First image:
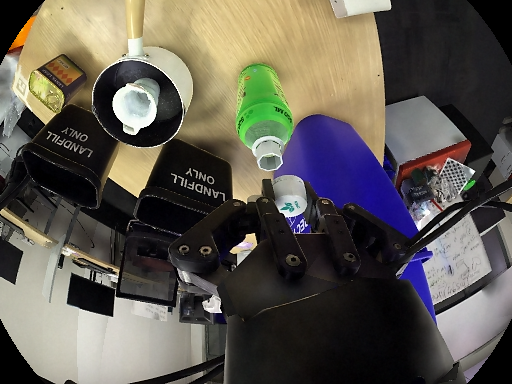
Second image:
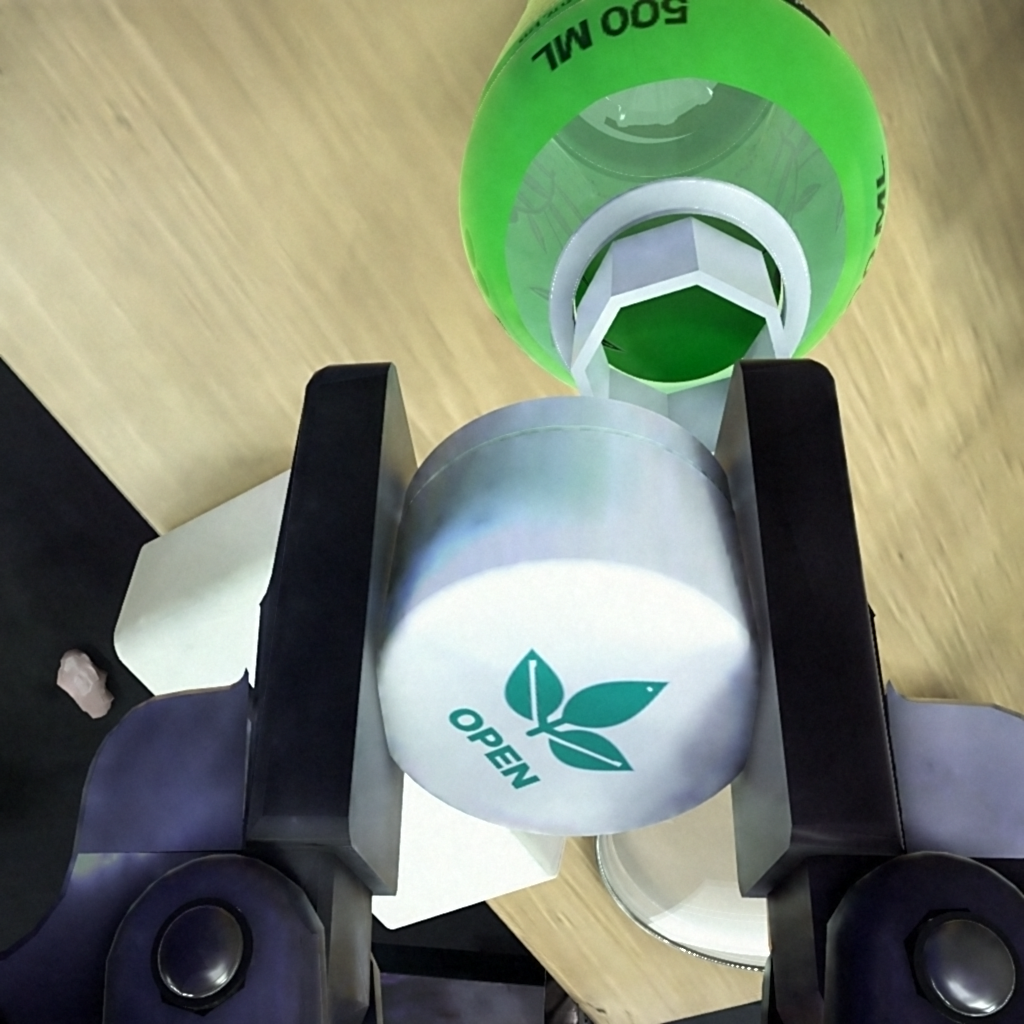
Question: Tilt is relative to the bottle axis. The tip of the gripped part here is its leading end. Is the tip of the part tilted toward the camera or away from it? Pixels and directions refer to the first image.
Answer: away
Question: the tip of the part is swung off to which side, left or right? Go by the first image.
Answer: right
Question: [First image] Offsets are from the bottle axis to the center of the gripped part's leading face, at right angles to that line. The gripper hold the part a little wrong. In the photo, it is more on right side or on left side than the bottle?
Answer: Right side
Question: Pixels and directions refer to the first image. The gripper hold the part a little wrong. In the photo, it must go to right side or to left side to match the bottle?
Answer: Left side
